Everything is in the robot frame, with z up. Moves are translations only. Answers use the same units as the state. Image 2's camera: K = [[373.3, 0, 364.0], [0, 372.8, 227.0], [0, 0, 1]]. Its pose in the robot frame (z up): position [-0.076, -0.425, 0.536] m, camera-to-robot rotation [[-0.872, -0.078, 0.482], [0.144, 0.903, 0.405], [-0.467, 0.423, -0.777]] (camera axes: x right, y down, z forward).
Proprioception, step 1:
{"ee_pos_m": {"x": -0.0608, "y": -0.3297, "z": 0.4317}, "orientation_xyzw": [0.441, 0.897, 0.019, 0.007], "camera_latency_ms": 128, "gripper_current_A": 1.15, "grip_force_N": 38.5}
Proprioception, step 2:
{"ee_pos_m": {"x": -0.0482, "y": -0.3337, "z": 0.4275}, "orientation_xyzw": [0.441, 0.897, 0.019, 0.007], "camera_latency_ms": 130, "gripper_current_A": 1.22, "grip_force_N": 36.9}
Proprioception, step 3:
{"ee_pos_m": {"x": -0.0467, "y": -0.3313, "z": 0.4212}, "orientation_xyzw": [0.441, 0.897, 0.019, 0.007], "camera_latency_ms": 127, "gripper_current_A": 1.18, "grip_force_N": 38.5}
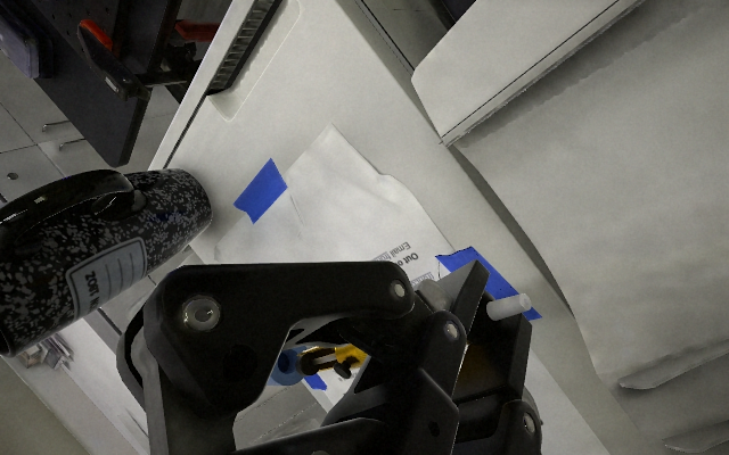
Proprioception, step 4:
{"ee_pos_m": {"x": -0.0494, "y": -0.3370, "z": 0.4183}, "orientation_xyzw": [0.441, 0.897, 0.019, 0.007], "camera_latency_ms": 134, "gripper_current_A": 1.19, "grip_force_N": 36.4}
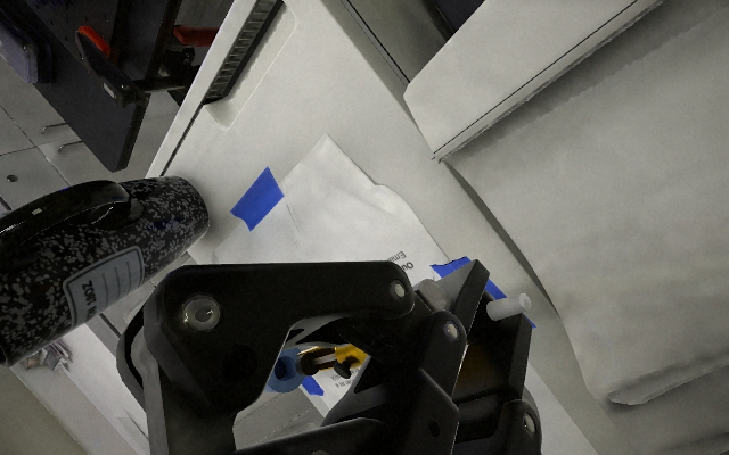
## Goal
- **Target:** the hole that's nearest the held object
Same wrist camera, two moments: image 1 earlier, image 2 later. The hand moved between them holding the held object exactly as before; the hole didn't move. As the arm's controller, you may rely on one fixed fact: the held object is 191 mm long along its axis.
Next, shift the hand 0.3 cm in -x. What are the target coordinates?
{"x": -0.0524, "y": -0.3370, "z": 0.4183}

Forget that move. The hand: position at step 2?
{"x": -0.0482, "y": -0.3337, "z": 0.4275}
